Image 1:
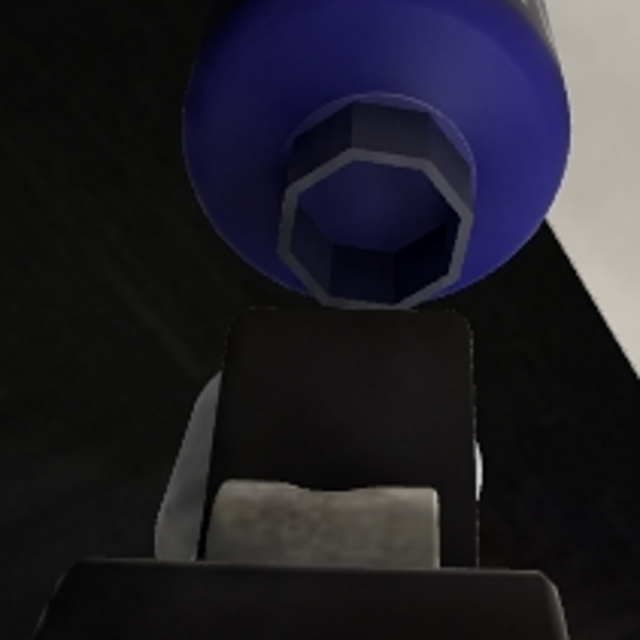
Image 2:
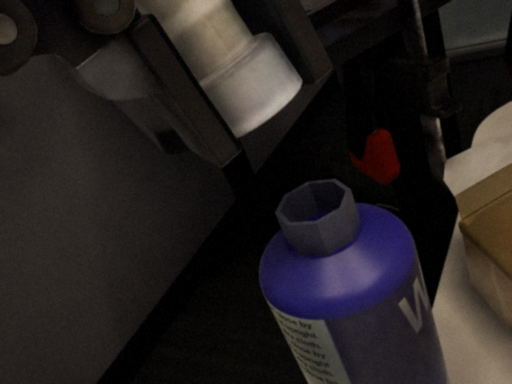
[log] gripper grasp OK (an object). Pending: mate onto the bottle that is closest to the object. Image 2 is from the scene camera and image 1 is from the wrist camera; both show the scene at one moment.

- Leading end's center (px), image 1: (336, 449)
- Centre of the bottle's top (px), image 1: (374, 234)
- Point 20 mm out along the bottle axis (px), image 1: (372, 336)
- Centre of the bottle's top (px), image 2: (312, 201)
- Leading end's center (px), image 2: (256, 110)
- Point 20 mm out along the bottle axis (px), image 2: (291, 144)
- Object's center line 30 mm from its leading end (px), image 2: (189, 12)
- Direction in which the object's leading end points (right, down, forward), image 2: [0.56, 0.74, 0.38]
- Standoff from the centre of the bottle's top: 32.6 mm
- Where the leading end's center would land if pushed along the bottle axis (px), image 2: (294, 205)
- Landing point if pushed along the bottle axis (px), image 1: (346, 266)

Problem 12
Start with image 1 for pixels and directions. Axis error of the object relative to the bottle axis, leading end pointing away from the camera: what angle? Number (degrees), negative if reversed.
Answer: -10

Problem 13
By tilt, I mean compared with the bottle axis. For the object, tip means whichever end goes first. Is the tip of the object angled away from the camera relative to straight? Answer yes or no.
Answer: no

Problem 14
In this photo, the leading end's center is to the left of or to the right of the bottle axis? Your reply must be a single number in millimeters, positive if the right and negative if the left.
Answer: -3.2

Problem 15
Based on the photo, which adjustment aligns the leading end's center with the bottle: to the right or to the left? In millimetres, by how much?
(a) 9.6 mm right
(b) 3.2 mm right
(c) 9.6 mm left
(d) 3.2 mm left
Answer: b

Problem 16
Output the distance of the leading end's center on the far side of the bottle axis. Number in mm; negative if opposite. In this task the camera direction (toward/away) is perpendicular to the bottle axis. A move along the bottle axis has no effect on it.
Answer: 4.6

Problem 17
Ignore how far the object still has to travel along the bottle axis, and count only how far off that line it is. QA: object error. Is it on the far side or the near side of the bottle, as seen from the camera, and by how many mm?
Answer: Far side, 4.6 mm

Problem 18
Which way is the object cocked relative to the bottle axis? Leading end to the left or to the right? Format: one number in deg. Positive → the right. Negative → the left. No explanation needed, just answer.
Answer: 10

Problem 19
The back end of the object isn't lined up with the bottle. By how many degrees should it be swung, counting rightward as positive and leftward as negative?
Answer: +10°

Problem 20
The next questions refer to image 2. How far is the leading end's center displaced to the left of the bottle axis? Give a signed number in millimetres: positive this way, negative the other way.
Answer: 5.5
